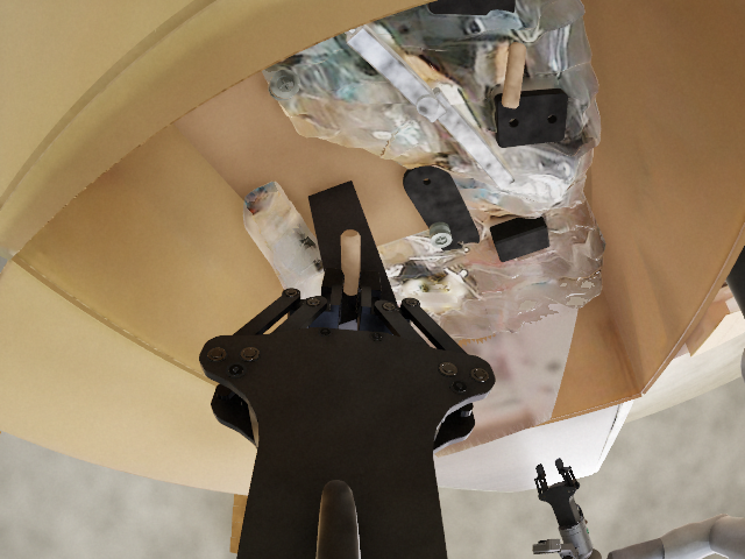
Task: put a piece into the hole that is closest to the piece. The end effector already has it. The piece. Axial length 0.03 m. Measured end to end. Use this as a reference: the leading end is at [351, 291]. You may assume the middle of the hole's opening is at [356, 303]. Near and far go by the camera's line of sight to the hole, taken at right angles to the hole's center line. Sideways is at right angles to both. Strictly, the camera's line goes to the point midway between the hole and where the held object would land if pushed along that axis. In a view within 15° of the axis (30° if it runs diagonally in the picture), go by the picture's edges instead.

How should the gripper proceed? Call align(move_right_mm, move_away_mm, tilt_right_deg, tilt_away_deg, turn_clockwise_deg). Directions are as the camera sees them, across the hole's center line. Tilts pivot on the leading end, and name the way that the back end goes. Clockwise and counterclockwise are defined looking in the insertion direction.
align(-0.2, -0.5, -19, -10, 0)
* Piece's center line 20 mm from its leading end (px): [350, 253]
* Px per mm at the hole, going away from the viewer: 1.7
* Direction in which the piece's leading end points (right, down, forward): [-0.02, 0.80, 0.60]
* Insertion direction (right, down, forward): [0.23, 0.58, 0.78]
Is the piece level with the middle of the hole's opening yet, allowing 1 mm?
No
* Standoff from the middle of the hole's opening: 9.0 mm
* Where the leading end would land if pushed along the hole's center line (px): [356, 302]
